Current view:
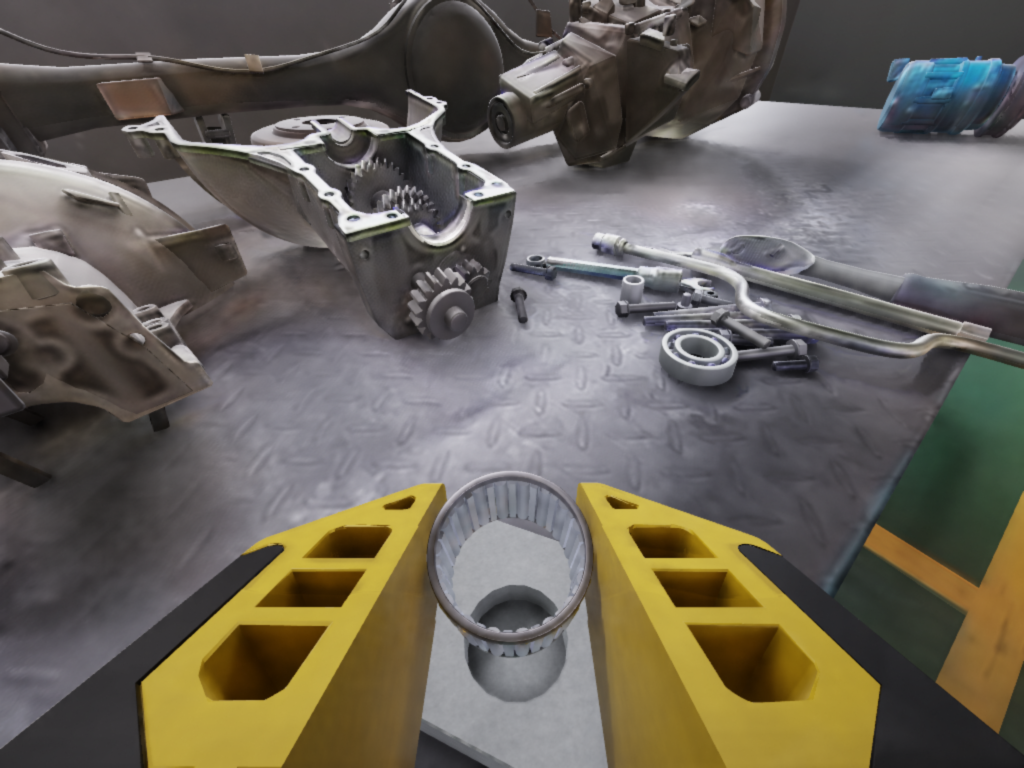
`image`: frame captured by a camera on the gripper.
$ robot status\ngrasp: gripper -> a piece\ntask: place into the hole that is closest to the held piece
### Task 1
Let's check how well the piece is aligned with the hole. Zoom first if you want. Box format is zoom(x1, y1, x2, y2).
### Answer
zoom(370, 418, 720, 768)
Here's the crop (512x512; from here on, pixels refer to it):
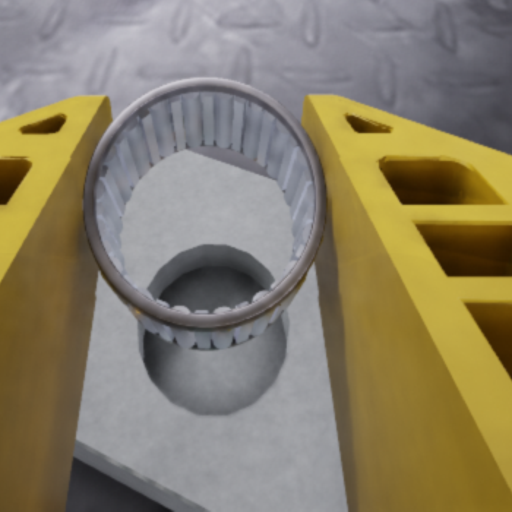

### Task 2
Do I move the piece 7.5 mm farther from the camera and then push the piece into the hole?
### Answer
Not yet. Tilt the piece's back end 10 degrees farther from the camera, pivoting on its leading end. Then make that move, and push it straight in.
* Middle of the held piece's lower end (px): (207, 233)
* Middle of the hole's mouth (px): (213, 321)
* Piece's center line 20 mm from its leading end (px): (204, 192)
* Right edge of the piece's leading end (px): (304, 224)
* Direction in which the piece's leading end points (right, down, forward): [0.02, 0.64, 0.77]
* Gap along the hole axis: 63.1 mm
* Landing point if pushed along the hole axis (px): (216, 358)
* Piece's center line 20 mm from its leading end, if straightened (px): (202, 167)
